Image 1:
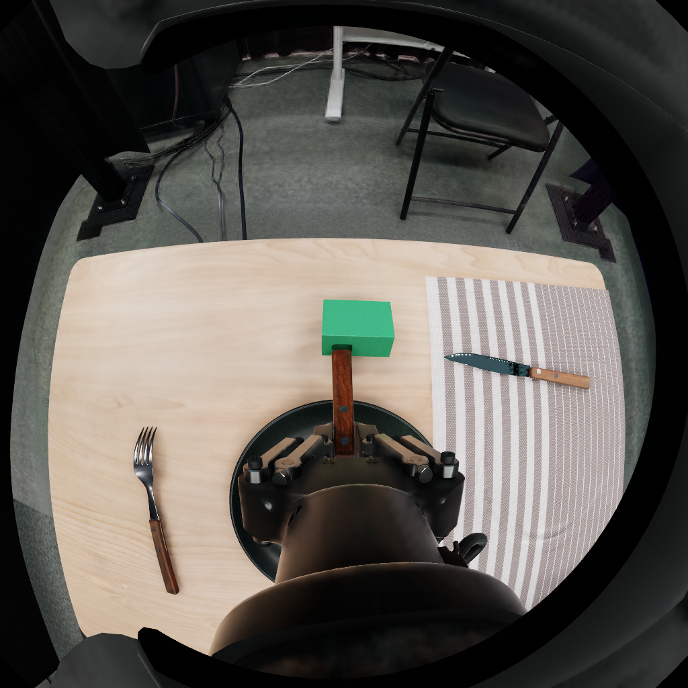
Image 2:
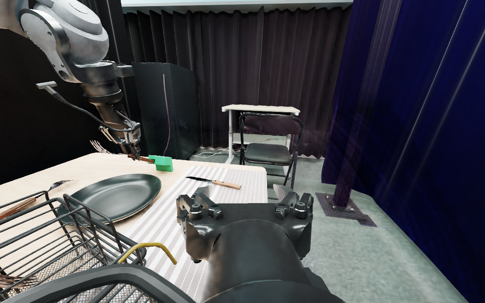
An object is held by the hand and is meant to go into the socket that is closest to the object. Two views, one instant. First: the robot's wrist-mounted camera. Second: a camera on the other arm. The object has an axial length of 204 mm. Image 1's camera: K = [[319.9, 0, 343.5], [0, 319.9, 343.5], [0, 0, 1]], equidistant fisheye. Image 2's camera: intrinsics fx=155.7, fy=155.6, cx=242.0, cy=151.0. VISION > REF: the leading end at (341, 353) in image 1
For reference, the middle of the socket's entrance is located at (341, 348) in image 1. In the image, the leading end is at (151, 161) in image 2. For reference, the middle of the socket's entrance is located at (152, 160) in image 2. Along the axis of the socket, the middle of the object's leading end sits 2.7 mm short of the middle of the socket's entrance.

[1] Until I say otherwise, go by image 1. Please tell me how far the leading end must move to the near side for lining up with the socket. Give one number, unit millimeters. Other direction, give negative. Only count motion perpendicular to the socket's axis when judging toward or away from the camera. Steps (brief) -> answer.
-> Image 1: leading end at (341, 353), socket at (341, 348)
Image 2: leading end at (151, 161), socket at (152, 160)
Let g be the gap along the axis, d the offset away from image 1's camera, and s the offset to the right in image 1
s ≈ -0.4 mm
In image 1 it looks 4.2 mm out along the axis: 0.81 g + 0.59 d = 4.2
In image 2 it looks 3.4 mm across the axis (down is positive): 1.0 d + 0.04 s = 3.4
Solving: g = 2.7 mm, d = 3.4 mm
Answer: +3.4
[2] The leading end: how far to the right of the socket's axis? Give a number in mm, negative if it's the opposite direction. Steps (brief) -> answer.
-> Leading end at (341, 353), socket at (341, 348)
Gap along the axis ≈ 2.7 mm
Pushed straight in, it lands at (341, 350)
Its miss has a component of 0.5 px left
Scale that way ≈ 1.16 px/mm
Offset = 0.5 / 1.16 = 0.4 mm
Answer: -0.4
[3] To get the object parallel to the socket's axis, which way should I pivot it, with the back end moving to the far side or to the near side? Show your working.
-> Leading end at (341, 353)
50 mm back along its center line: (342, 400)
If it were straight, that would be at (341, 405)
The difference has a component of 4.5 px to the near side
At about 0.58 px/mm, that's 4.5 / 0.58 = 7.8 mm
Its back end leans asin(7.8 / 50) = 9° that way, so its leading end points to the far side
Answer: Far side
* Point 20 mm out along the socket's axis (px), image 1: (341, 367)
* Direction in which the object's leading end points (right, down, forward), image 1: [-0.03, -0.70, 0.72]
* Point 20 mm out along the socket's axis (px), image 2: (148, 160)
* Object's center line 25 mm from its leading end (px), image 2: (146, 160)
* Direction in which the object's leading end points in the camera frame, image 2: [0.07, 0.22, 0.97]
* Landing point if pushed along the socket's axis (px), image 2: (152, 161)
